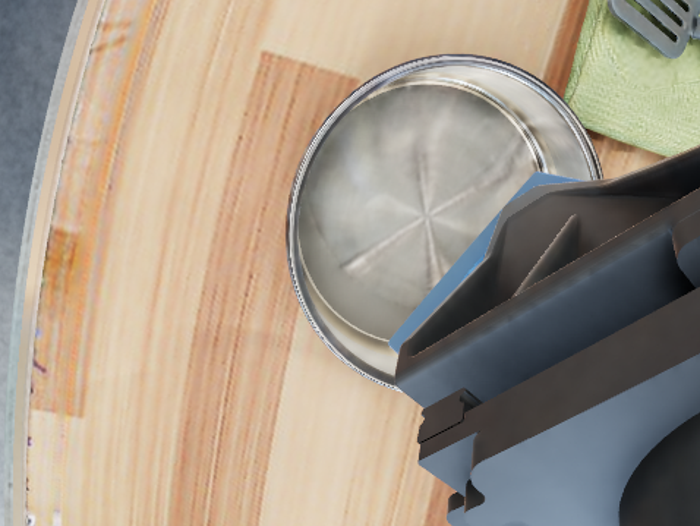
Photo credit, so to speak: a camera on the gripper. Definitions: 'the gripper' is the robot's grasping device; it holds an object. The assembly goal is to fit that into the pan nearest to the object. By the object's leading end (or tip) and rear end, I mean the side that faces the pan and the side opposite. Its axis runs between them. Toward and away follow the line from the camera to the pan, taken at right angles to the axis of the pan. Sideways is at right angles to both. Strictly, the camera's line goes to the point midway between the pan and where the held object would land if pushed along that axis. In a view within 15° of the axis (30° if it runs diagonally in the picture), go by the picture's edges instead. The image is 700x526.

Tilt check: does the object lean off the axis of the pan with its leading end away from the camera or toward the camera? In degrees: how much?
Toward, 1.0 deg
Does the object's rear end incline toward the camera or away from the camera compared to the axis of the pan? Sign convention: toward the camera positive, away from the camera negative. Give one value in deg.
-1.0
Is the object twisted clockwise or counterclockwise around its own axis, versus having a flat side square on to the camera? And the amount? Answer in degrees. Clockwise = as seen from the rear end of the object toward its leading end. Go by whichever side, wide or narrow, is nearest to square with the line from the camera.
Clockwise, 14.8 deg
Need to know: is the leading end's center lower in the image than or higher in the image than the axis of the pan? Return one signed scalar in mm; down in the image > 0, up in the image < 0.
10.2
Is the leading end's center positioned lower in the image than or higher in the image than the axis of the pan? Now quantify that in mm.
Lower, 10.2 mm
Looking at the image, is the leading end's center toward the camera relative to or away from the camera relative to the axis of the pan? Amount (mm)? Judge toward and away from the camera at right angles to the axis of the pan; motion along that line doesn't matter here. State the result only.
Away, 9.5 mm
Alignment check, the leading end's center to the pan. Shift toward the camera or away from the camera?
Toward
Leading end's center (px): (497, 289)
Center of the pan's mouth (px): (461, 230)
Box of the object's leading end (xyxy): [385, 169, 598, 406]
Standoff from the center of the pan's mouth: 17.5 mm
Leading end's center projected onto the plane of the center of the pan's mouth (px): (472, 275)
